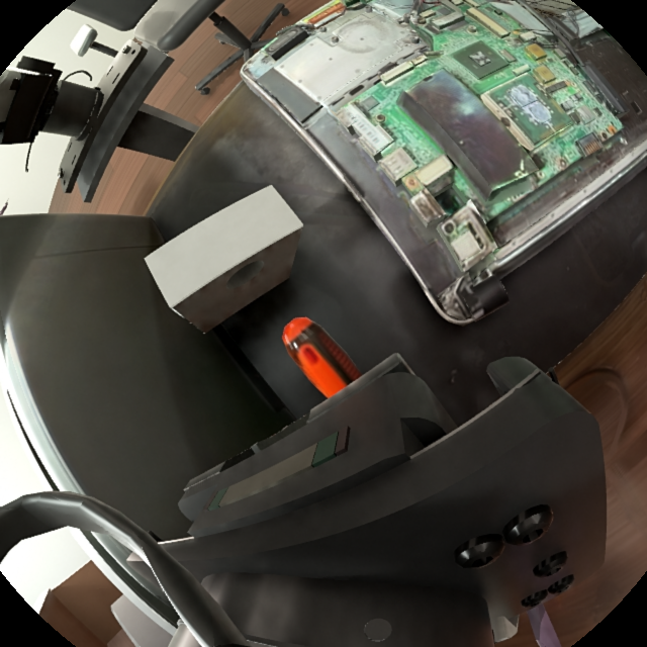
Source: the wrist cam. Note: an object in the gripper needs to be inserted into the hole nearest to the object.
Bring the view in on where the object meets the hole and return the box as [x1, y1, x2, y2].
[160, 190, 420, 450]
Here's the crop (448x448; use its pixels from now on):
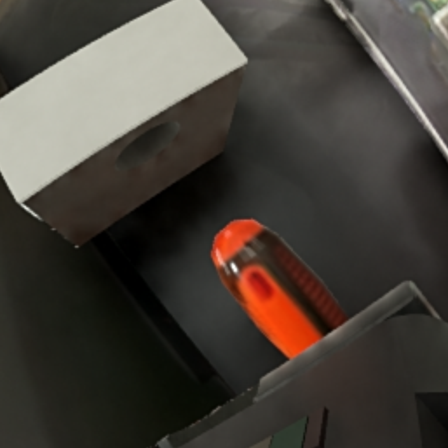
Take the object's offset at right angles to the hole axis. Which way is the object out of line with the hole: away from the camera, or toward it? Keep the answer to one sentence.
It is out of line toward the camera.
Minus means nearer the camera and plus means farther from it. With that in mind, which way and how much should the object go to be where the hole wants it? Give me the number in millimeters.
+4 mm
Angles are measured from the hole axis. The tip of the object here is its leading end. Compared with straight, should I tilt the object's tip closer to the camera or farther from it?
Farther from the camera.
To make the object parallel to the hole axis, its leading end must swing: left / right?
right
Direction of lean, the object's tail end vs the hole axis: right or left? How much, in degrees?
right, 5°
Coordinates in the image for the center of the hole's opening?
[147, 146]
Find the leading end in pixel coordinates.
[224, 228]
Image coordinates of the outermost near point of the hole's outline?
[139, 135]
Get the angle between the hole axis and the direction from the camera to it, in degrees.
71°
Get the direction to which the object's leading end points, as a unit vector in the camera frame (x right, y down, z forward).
[-0.65, -0.76, -0.09]
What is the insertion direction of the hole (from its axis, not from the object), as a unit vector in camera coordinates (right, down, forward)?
[-0.59, -0.81, 0.03]
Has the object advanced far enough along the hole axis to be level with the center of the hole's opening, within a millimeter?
no
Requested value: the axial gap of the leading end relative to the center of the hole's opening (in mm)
29 mm
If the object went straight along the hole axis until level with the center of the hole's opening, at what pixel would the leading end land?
[157, 133]
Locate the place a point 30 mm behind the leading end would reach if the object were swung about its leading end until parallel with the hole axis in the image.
[297, 329]
